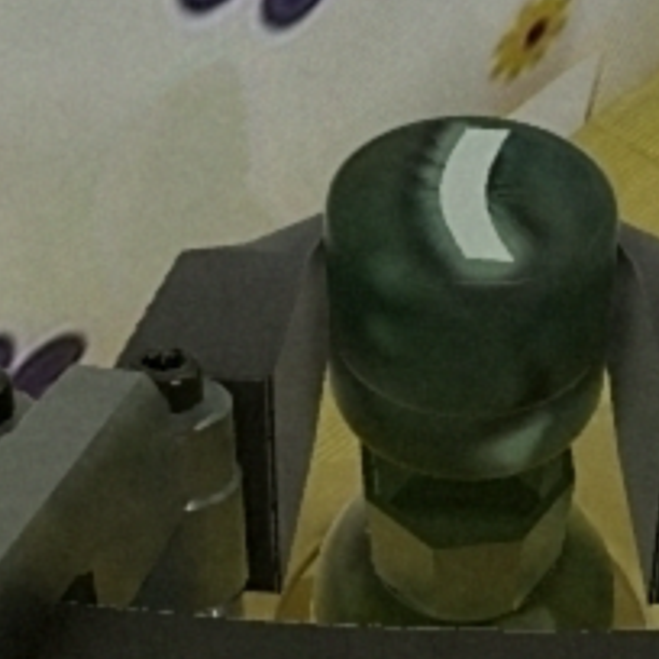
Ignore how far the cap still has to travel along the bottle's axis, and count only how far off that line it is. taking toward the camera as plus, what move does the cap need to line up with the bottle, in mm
+6.3 mm
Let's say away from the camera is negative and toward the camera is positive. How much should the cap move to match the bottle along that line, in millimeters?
+6.3 mm
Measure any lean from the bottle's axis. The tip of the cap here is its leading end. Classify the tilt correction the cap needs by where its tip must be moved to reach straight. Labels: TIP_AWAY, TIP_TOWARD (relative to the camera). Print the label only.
TIP_AWAY
